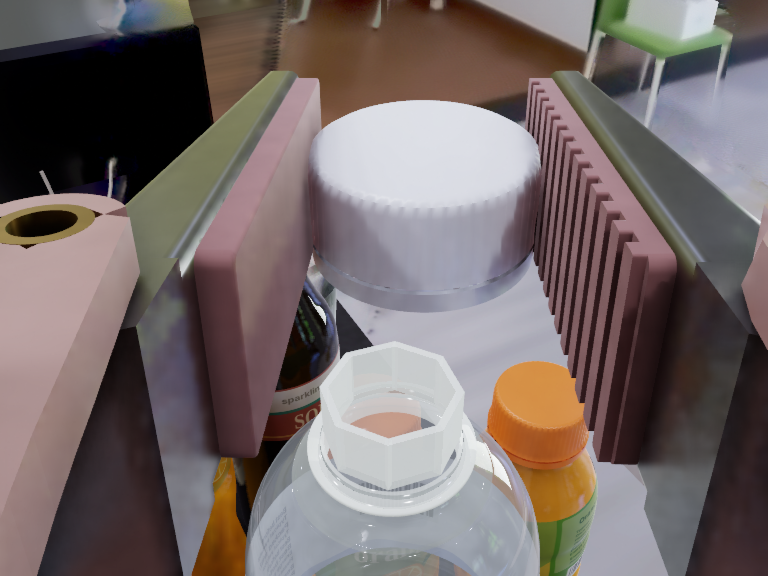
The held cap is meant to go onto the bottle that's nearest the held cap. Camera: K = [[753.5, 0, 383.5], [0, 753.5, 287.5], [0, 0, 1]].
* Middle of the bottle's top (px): [391, 389]
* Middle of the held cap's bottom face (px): [421, 243]
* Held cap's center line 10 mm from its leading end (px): [423, 179]
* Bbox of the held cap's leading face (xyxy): [312, 189, 533, 312]
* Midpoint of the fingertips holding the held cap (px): [422, 147]
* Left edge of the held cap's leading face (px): [312, 243]
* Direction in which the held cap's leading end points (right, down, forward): [0.01, 0.80, 0.60]
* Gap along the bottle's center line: 35.1 mm
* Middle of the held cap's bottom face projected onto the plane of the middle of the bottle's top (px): [416, 417]
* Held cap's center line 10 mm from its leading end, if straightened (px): [423, 180]
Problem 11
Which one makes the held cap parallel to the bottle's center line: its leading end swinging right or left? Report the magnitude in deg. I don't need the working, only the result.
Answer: 0°
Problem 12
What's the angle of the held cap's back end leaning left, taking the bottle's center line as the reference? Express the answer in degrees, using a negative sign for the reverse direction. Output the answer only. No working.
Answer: 0
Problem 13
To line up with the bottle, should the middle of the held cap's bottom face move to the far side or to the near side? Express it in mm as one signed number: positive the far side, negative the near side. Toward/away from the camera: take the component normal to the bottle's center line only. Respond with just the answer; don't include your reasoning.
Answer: 6.5
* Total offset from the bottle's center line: 7.8 mm
